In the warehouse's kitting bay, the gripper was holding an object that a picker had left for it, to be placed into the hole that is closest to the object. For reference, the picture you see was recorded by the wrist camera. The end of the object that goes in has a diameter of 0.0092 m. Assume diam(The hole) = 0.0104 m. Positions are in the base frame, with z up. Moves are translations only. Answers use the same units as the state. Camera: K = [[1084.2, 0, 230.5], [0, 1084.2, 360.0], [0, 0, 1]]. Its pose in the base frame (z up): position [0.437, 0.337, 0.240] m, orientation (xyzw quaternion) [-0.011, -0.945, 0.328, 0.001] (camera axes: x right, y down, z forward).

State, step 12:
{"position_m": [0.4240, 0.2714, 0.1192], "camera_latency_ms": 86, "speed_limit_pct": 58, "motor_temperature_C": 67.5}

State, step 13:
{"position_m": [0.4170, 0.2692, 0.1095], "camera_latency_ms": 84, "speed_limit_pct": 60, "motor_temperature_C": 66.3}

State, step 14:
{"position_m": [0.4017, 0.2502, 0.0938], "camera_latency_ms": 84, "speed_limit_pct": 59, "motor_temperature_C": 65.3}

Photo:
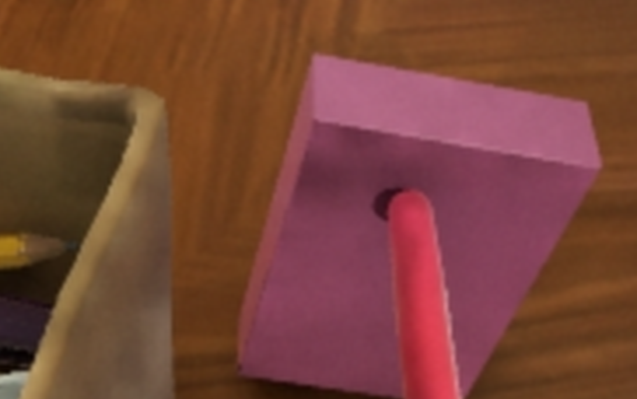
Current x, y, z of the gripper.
[0.4017, 0.2502, 0.0938]

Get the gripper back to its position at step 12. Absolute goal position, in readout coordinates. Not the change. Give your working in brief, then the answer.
Now at [0.4017, 0.2502, 0.0938]
Move by [0.0223, 0.0212, 0.0254]
x: 0.4017 + 0.0223 = 0.4240
y: 0.2502 + 0.0212 = 0.2714
z: 0.0938 + 0.0254 = 0.1192
Answer: [0.4240, 0.2714, 0.1192]
